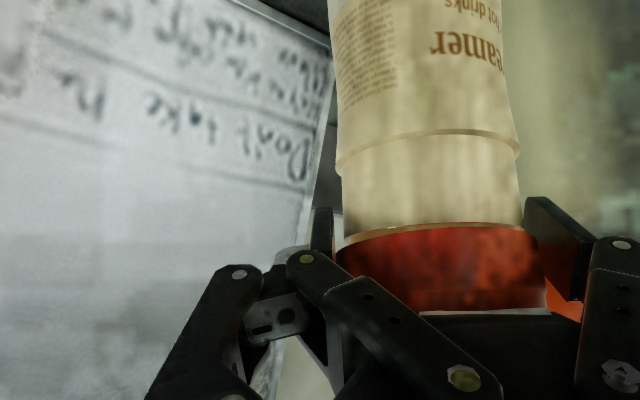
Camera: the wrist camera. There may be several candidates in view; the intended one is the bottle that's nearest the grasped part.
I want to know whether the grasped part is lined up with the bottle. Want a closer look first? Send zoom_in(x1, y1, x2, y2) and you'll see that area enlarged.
zoom_in(290, 50, 640, 400)
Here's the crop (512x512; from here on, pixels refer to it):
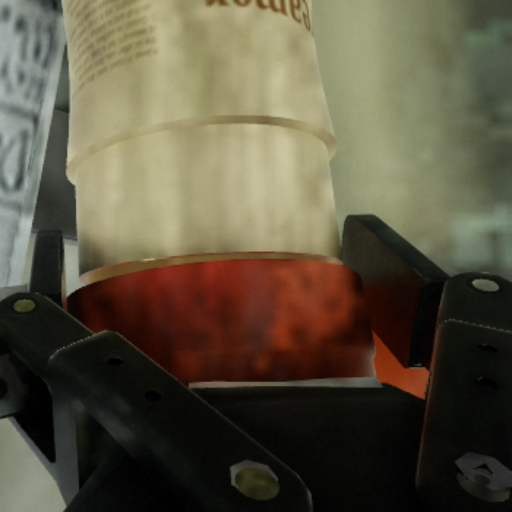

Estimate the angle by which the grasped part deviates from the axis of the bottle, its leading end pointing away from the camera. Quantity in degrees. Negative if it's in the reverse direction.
+5

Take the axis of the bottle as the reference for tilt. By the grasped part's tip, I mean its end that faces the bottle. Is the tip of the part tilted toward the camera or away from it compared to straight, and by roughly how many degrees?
Away from the camera, 5°

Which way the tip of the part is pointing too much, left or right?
It points too much to the left.

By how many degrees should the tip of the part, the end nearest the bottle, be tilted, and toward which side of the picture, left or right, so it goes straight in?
2° to the right

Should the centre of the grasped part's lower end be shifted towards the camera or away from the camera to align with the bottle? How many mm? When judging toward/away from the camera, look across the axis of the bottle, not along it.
Can't tell exactly from this view: probably between 0.0 mm and 13.0 mm away. A closer look or another angle would help.
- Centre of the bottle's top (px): (202, 275)
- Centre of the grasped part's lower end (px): (204, 295)
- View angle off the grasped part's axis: 79°
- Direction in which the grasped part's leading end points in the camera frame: [-0.03, -0.94, 0.33]
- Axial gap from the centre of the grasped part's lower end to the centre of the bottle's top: 5.9 mm
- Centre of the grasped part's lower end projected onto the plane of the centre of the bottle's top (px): (202, 273)
